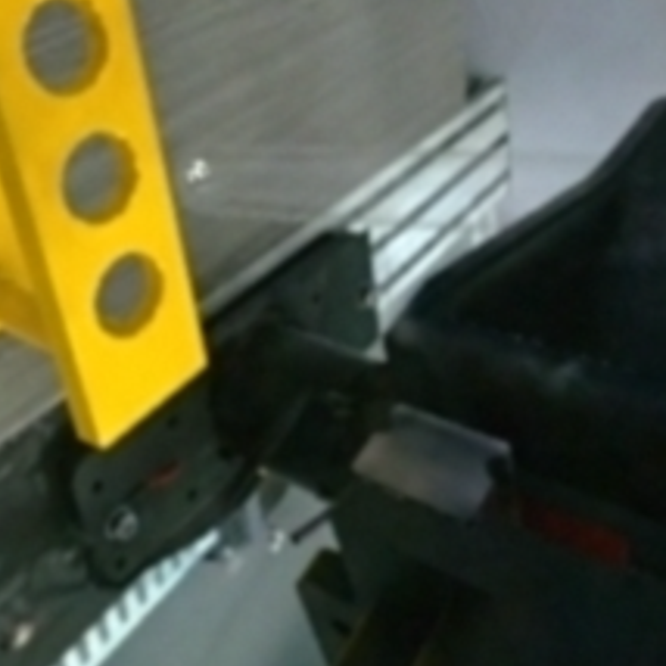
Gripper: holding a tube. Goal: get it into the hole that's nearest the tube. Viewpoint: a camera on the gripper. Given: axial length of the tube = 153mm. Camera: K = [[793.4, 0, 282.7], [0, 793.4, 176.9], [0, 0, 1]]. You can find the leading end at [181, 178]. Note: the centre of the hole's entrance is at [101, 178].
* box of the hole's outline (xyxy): [61, 132, 137, 224]
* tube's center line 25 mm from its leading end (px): [283, 182]
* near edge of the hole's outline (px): [63, 170]
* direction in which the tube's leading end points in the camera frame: [-0.88, -0.04, 0.48]
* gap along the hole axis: 24.4 mm
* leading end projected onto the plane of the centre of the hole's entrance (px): [109, 161]
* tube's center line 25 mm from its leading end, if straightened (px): [270, 197]
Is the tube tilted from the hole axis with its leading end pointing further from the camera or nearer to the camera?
nearer
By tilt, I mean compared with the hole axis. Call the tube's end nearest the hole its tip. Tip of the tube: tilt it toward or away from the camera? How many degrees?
Away, 8°
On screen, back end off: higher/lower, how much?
Higher, 8°
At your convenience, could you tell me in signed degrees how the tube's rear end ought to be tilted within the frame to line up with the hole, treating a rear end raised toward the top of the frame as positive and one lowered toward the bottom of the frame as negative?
-8°
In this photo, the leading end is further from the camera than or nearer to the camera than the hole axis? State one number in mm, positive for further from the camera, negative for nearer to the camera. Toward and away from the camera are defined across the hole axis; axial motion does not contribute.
+1.0
